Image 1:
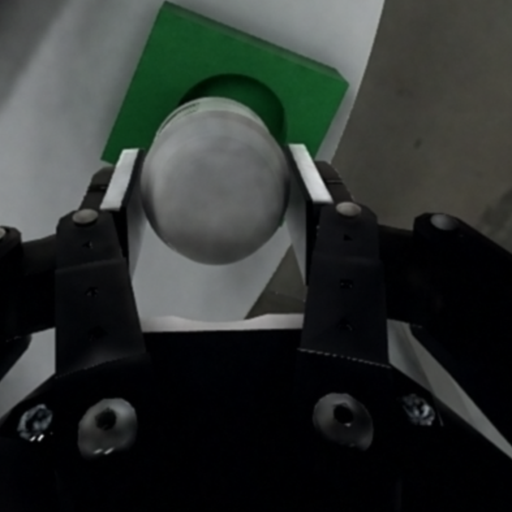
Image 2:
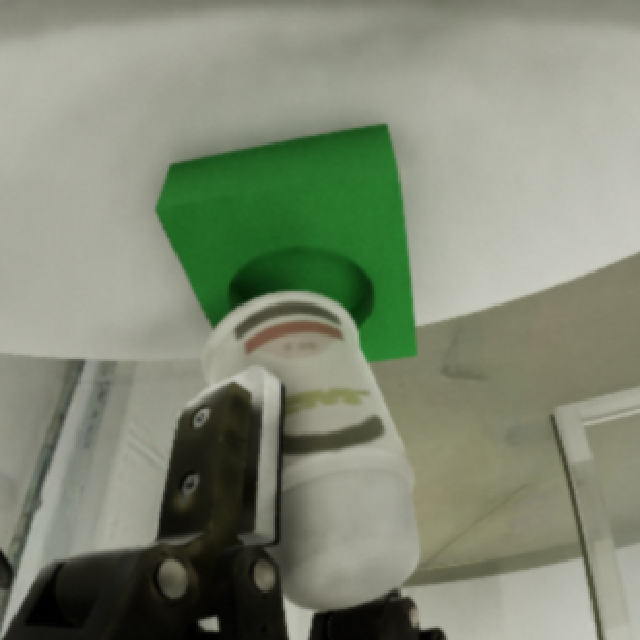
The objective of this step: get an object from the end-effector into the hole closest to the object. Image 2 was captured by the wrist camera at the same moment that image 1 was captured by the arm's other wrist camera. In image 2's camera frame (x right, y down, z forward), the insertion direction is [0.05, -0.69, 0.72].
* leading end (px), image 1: [213, 159]
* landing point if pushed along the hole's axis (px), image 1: [213, 133]
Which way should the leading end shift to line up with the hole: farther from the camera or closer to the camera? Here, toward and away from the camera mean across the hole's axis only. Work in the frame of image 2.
farther
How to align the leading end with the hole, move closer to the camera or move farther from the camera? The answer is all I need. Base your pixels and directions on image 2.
farther
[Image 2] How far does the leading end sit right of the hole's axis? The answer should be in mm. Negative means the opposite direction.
-5.3
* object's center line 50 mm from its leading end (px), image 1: [215, 185]
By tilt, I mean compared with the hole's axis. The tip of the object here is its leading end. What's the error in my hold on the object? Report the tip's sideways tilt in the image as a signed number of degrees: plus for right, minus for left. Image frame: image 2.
-14°
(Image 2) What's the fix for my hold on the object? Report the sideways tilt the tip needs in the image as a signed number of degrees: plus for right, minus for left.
14°
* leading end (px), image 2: [281, 353]
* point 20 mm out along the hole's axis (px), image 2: [300, 352]
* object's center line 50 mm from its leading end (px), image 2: [328, 503]
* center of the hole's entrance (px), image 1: [229, 129]
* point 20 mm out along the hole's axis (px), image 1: [231, 149]
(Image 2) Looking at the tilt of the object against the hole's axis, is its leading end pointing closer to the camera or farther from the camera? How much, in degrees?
farther, 10 degrees
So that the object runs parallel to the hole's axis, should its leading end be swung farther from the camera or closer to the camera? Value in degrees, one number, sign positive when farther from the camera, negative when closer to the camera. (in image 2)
-10
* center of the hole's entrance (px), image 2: [301, 301]
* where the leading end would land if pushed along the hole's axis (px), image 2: [284, 291]
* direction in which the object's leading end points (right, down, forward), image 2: [-0.19, -0.54, 0.82]
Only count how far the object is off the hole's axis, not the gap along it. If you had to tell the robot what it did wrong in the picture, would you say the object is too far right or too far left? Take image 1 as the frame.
I'd say it's too far left.
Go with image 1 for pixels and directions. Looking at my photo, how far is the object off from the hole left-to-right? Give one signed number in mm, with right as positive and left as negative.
-6.8 mm
